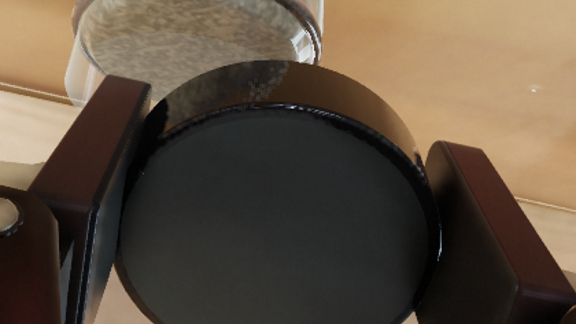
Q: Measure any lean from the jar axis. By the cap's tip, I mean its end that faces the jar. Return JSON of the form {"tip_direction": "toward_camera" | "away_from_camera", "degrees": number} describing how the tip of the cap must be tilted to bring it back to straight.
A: {"tip_direction": "toward_camera", "degrees": 32}
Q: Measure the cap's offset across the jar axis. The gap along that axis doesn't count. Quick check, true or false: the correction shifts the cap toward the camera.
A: False
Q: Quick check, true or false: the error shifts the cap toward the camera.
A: True
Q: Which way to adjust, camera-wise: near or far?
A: Far.
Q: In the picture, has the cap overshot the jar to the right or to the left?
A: It has overshot to the right.
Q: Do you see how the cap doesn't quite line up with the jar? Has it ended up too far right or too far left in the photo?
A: It's ended up too far right.
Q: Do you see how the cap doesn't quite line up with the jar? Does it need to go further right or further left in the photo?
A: It needs to go further left.
